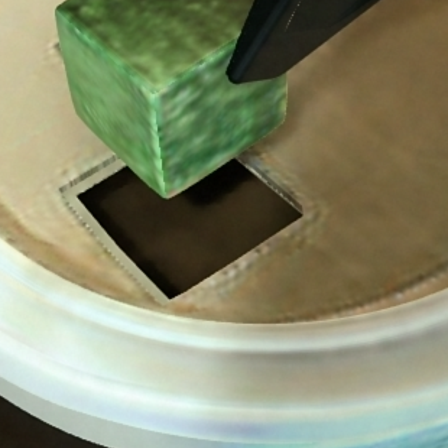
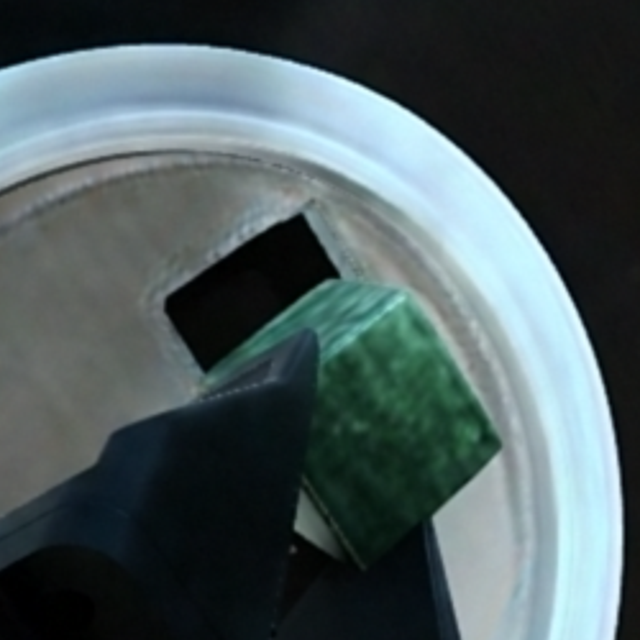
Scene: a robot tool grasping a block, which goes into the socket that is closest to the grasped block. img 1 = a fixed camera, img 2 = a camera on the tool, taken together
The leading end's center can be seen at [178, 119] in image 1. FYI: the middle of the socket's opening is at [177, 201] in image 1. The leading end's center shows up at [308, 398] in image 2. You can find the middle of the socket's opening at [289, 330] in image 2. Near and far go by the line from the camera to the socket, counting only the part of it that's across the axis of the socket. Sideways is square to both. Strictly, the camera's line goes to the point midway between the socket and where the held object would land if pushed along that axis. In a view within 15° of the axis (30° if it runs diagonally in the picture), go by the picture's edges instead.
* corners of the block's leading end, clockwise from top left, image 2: [190, 381], [328, 274], [416, 414], [287, 527]
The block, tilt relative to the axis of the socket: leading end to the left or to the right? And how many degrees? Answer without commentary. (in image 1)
1° left
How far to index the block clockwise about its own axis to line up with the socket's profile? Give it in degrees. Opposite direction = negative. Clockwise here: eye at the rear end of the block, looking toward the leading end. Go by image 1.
+1
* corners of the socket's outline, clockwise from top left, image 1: [54, 191], [189, 107], [309, 211], [164, 309]
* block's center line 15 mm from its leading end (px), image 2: [346, 413]
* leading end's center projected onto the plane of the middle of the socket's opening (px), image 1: [183, 162]
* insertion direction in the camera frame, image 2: [-0.39, 0.07, 0.92]
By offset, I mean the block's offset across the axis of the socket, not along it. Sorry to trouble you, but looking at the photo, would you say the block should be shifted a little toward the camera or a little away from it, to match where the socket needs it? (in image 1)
toward
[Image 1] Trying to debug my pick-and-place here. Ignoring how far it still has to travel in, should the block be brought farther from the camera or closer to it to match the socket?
Closer
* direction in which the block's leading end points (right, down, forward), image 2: [-0.38, 0.09, 0.92]
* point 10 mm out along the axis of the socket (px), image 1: [173, 168]
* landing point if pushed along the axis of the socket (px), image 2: [279, 386]
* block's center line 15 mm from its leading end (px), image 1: [172, 65]
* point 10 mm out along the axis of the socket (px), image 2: [311, 337]
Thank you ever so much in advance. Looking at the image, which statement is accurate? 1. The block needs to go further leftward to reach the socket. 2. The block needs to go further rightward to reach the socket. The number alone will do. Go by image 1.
1
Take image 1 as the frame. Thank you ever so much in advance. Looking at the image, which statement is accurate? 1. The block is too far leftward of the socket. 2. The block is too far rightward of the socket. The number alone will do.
2
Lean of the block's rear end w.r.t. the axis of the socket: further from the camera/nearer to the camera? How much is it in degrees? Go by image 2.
1° nearer
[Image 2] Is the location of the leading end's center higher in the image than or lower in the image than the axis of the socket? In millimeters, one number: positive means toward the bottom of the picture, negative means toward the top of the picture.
+9.8
